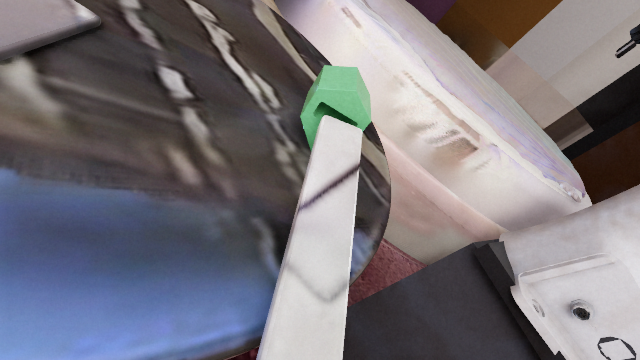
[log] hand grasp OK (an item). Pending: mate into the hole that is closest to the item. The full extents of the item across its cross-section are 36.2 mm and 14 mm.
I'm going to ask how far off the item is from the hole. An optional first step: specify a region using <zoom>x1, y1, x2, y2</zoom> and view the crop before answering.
<zoom>230, 70, 450, 290</zoom>
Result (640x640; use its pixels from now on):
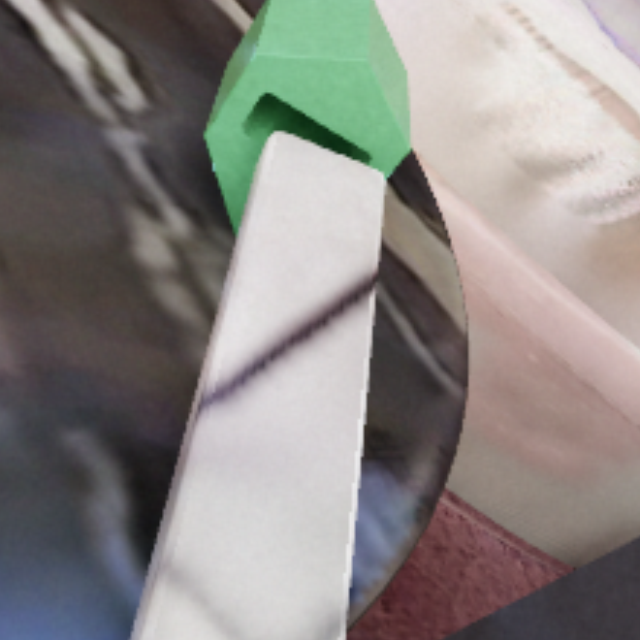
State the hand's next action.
Tilt the item's back end 2° to the right and 6° toward the viewer, pivoting on its leading end. Roll it 10° clockwise, as seen from its back end. Shift the item 5.4 mm to the left and 4.0 mm toward the viewer. Then guide it straight in.
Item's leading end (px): (322, 165)
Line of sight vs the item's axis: 37°
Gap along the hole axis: 4.5 mm
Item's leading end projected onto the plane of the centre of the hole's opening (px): (323, 157)
